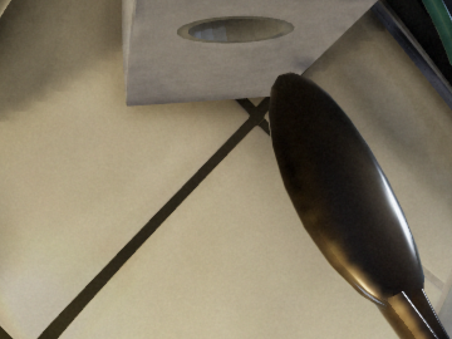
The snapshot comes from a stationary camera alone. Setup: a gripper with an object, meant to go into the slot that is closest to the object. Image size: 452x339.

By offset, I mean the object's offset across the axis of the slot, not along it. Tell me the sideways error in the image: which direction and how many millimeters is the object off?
Right, 9.4 mm
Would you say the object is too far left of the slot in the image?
No
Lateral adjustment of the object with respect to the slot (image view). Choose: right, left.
Left
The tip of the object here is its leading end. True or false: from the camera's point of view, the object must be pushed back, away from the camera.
False
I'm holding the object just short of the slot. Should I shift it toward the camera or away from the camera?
I should shift it toward the camera.
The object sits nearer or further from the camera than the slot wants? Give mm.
Further, 8.3 mm.
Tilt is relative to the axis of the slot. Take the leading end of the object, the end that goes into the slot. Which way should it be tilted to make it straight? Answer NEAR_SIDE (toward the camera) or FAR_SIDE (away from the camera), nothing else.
NEAR_SIDE
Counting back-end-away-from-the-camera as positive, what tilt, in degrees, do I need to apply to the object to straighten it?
16 degrees
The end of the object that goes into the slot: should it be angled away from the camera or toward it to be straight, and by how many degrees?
Toward the camera, 16°
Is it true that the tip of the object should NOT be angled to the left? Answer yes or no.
yes
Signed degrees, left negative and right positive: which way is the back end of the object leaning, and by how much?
+8°
